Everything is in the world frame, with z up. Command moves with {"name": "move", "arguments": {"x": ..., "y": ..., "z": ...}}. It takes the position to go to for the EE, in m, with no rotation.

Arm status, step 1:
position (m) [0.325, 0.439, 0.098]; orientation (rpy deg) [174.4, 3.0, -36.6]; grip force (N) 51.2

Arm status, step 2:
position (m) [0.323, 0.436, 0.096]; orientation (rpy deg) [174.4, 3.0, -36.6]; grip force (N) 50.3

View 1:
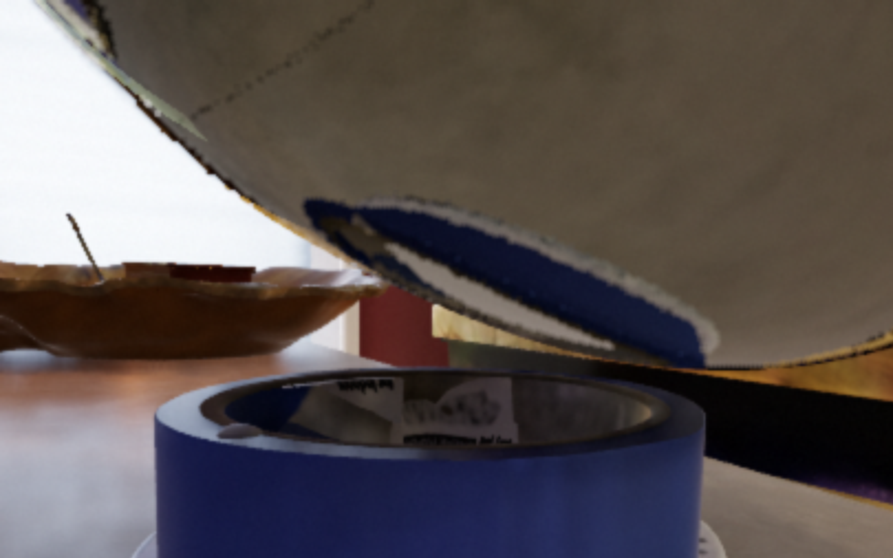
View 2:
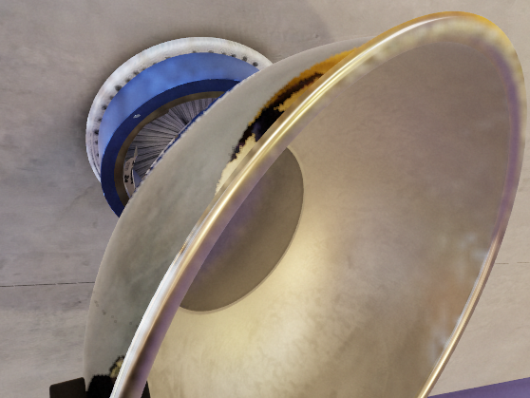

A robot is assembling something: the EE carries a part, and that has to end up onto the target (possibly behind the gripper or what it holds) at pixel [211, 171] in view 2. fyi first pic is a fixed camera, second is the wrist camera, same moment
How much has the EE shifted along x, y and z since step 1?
[-0.002, -0.003, -0.002]
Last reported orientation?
[174.4, 3.0, -36.6]
